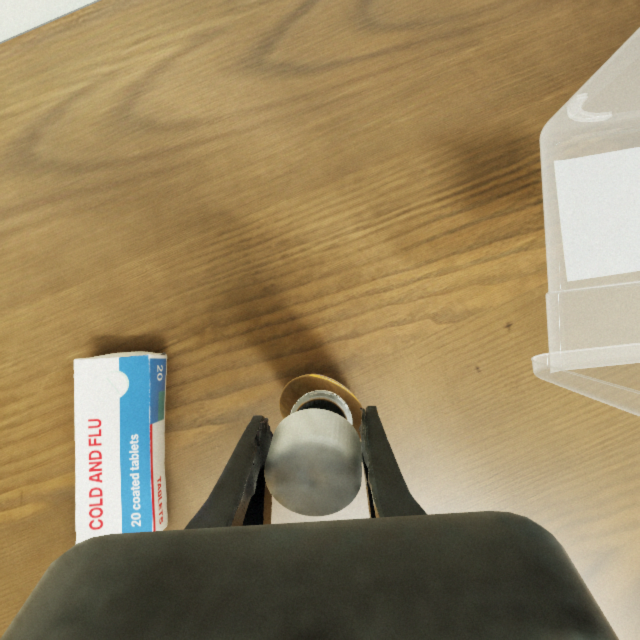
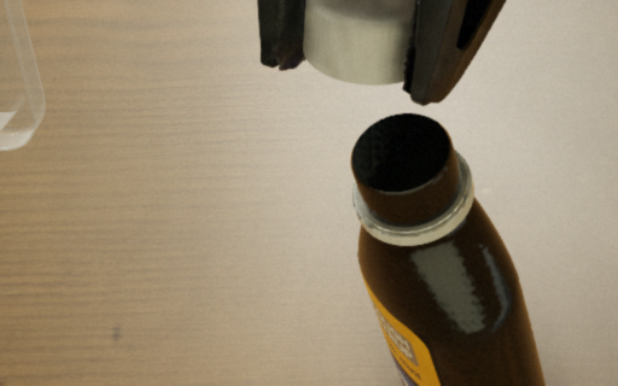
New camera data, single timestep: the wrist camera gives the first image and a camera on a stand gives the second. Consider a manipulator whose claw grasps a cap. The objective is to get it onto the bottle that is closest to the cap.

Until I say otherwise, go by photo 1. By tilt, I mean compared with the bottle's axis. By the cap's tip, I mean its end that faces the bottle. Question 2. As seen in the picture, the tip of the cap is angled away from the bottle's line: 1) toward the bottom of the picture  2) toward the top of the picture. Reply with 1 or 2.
2
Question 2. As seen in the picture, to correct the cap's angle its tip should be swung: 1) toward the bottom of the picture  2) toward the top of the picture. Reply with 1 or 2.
1
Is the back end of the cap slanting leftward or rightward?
It slants leftward.
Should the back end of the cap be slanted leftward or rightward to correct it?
It should be slanted rightward.
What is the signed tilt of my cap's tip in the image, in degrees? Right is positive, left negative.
2.3°
